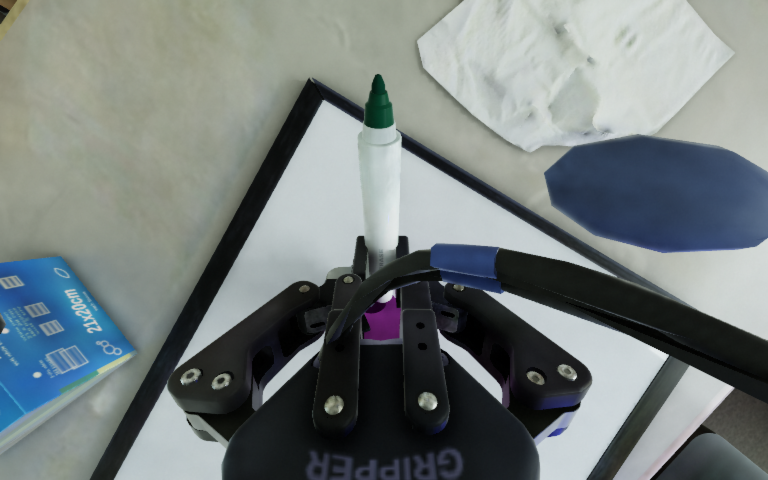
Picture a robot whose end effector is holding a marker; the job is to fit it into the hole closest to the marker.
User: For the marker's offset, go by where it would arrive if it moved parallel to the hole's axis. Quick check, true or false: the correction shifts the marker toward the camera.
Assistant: True
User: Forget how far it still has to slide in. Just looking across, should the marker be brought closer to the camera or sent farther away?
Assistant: closer
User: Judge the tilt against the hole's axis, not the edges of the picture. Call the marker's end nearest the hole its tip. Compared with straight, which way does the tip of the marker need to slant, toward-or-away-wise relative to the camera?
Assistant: Toward the camera
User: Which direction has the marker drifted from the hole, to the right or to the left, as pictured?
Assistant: It has drifted to the right.
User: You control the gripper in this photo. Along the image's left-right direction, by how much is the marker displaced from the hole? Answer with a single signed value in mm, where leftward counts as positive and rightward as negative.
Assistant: -7.4 mm
